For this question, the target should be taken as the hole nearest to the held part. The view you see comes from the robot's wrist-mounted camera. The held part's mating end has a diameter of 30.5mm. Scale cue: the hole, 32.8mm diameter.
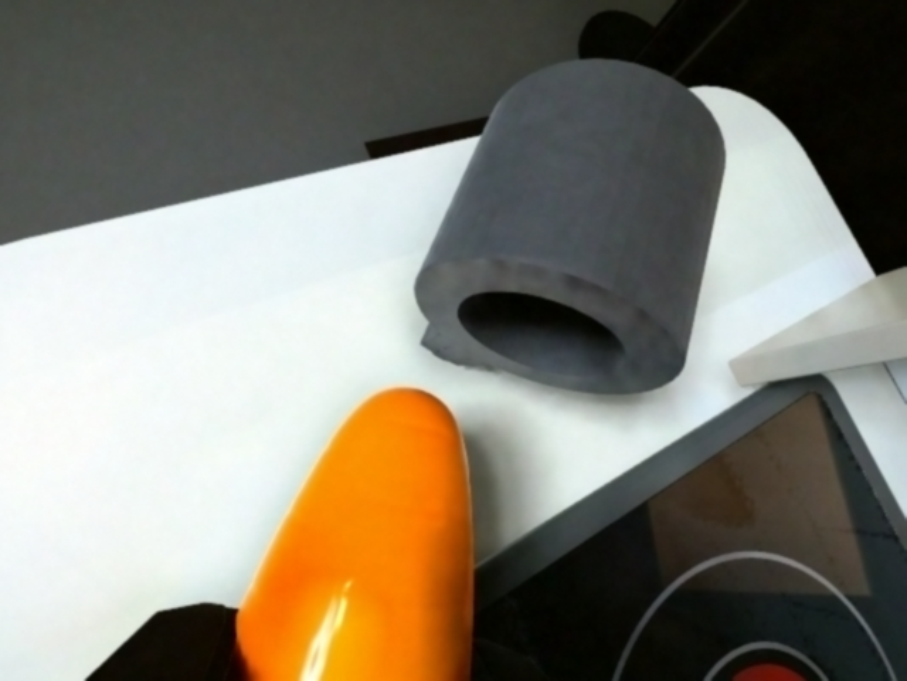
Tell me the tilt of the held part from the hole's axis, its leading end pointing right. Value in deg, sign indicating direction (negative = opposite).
-8.4
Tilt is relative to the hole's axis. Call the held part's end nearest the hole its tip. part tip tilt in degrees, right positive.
-8.4
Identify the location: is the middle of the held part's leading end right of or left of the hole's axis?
Left
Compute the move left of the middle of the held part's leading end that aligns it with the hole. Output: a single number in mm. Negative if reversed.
-17.7
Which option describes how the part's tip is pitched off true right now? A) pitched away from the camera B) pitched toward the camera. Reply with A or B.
B
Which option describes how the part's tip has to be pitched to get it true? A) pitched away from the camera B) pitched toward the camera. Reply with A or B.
A
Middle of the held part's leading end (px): (416,389)
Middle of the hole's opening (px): (537,338)
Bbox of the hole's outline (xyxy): [457, 291, 625, 376]
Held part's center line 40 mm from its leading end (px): (355,637)
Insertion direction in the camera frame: [0.35, -0.87, 0.34]
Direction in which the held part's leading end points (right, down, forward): [0.22, -0.94, 0.26]
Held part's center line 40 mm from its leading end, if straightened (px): (315,632)
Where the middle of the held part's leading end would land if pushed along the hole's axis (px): (451,304)
